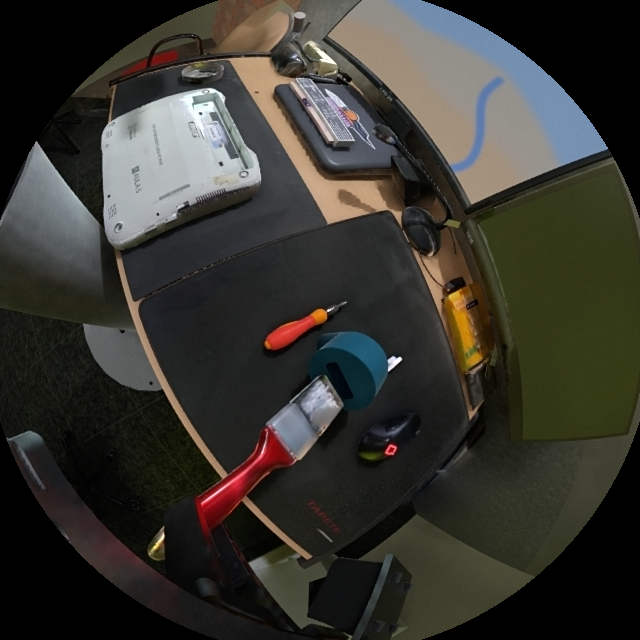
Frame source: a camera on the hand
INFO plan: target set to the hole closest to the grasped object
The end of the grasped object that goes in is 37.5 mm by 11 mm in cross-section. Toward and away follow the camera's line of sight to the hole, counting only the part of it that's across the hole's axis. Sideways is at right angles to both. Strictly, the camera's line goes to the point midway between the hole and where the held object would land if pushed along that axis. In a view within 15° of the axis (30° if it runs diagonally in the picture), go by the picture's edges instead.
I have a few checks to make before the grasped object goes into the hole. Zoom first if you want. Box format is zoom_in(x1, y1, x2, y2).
zoom_in(220, 330, 400, 510)
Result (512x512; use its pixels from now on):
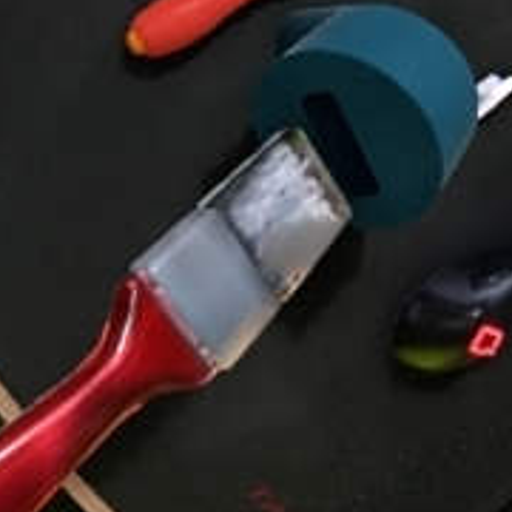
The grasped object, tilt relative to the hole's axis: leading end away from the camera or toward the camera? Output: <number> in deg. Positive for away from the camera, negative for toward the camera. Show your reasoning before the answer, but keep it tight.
Leading end at (319,171)
50 mm back along its center line: (231,267)
If it were straight, that would be at (229,269)
The difference has a component of 2.5 px toward the camera
At about 1.77 px/mm, that's 2.5 / 1.77 = 1.4 mm
Its tail end leans asin(1.4 / 50) = 2° that way, so its leading end points away from the camera
Answer: 2
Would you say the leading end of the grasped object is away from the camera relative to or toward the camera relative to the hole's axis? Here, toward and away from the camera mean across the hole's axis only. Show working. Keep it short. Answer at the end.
Leading end at (319,171), hole at (341,146)
Gap along the axis ≈ 5.9 mm
Pushed straight in, it lands at (327,161)
Its miss has a component of 20.4 px away from the camera
Scale that way ≈ 2.09 px/mm
Offset = 20.4 / 2.09 = 9.8 mm
Answer: away
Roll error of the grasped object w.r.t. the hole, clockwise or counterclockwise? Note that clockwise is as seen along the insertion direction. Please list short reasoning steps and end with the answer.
Across its leading end, its midline runs from (291,126) to (345,214)
Matched to the hole, that would run from (295,125) to (341,215)
So it's rolled about 6° counterclockwise
Answer: counterclockwise
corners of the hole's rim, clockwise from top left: (297,97), (331,89), (383,194), (349,198)
